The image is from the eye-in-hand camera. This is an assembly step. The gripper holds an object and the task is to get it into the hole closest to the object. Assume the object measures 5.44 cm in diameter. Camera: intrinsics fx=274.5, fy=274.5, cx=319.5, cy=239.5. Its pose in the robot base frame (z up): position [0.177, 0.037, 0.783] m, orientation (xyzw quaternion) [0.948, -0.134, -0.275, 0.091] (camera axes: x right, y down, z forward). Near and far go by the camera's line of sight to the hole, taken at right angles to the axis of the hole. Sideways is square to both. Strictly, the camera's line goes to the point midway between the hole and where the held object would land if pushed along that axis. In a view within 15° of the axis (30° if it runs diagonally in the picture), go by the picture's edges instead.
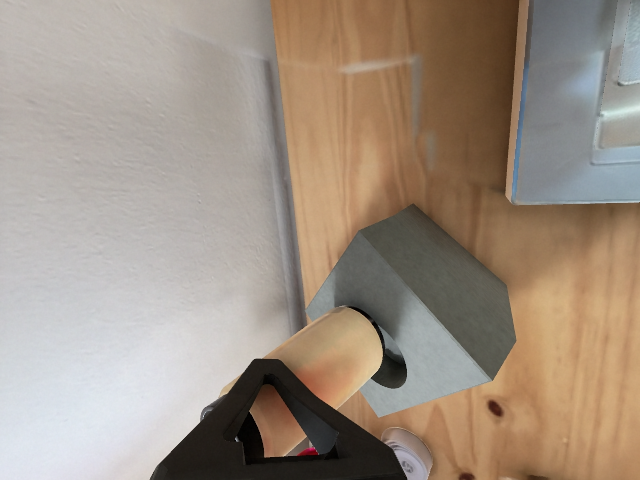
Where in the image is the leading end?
[353, 338]

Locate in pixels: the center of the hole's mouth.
[373, 353]

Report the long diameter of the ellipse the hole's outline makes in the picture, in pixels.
83

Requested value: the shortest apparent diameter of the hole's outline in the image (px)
43

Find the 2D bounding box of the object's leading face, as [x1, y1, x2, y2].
[325, 305, 385, 372]

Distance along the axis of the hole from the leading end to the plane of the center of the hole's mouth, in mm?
9.2 mm

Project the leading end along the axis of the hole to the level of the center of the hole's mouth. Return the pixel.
[361, 332]

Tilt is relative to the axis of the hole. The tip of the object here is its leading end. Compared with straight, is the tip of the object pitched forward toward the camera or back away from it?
The tip is pitched back away from the camera.

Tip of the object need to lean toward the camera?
Yes

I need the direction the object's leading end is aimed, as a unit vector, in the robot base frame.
[0.10, -0.13, -0.99]

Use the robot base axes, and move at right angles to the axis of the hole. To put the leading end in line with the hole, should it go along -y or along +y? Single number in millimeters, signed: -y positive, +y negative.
+16.1

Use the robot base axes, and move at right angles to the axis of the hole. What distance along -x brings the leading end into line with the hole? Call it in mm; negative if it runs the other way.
-6.4

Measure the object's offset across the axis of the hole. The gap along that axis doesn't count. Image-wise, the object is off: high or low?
High

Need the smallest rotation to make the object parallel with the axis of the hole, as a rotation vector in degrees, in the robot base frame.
[7, -14, 3]
